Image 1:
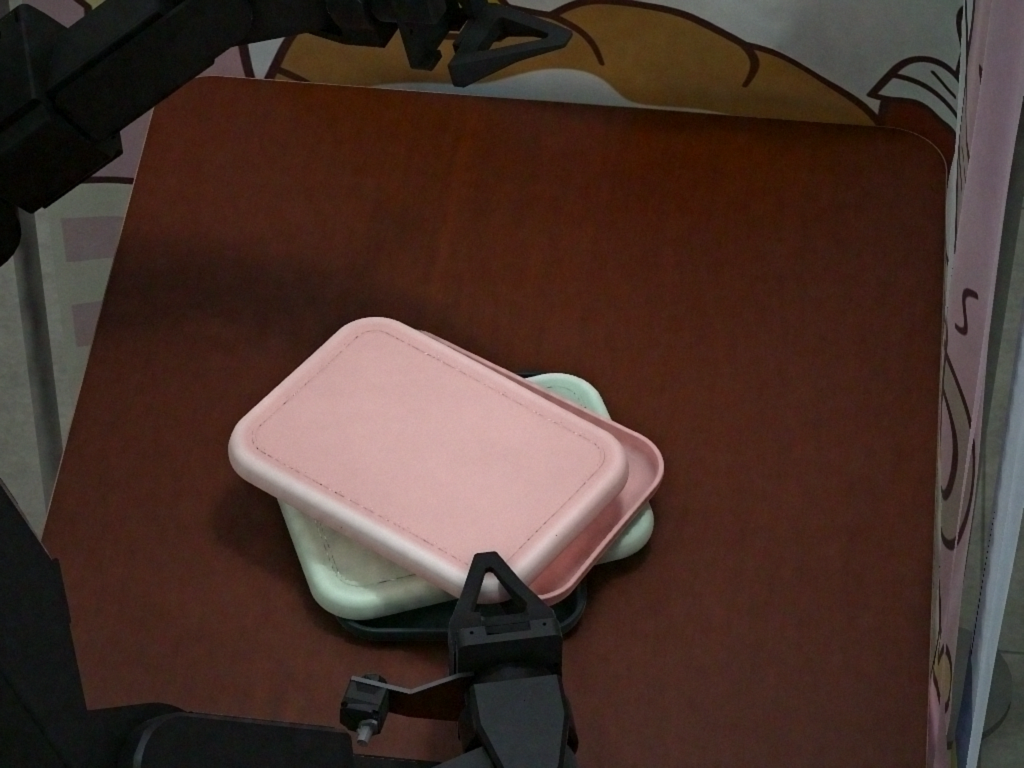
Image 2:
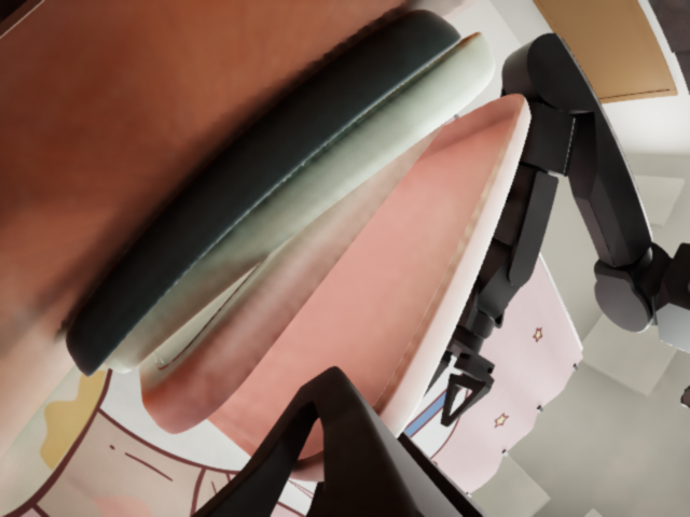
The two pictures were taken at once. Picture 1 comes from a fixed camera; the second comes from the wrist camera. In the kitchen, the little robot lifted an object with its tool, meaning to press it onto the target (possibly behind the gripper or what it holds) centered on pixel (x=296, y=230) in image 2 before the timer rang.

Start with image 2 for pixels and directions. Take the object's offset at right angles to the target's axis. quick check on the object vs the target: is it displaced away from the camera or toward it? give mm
toward the camera, 20 mm

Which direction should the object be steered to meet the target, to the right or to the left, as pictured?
It should be steered to the left.

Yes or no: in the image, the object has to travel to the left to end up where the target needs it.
Yes

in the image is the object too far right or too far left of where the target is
too far right
